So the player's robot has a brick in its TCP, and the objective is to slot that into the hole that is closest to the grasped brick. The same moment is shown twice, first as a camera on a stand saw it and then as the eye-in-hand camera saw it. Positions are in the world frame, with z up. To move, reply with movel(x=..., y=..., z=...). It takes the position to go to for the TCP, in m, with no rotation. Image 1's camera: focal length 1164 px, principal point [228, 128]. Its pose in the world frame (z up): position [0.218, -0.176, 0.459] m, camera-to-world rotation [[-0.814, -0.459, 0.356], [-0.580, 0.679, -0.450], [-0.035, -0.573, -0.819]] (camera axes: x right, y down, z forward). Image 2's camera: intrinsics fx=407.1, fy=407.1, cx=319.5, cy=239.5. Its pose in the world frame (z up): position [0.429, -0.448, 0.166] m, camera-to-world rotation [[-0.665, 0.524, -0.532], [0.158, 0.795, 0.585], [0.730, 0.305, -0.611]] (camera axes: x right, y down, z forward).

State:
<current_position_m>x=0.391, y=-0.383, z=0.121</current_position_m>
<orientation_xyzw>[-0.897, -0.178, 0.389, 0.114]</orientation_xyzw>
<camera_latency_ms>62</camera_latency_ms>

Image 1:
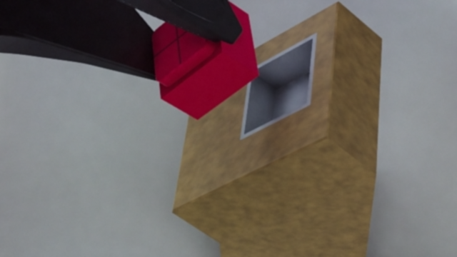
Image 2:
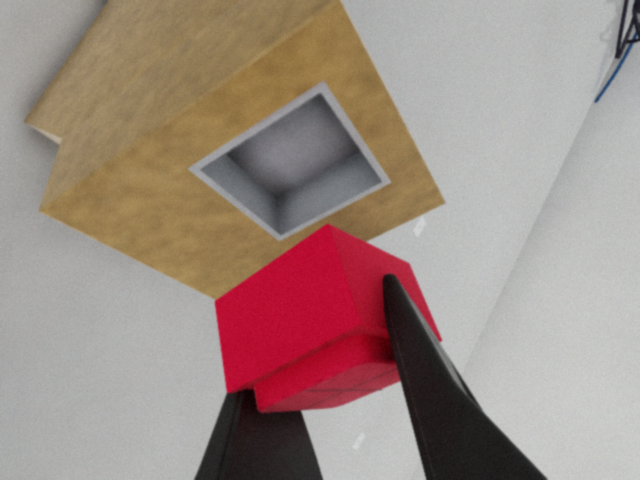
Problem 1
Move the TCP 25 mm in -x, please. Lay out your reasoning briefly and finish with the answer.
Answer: Now at x=0.391, y=-0.383, z=0.121
Move by x=-0.025, y=0.000, z=0.000
x: 0.391 - 0.025 = 0.366
y: -0.383 + 0.000 = -0.383
z: 0.121 + 0.000 = 0.121
Answer: movel(x=0.366, y=-0.383, z=0.121)
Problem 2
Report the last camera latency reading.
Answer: 62 ms
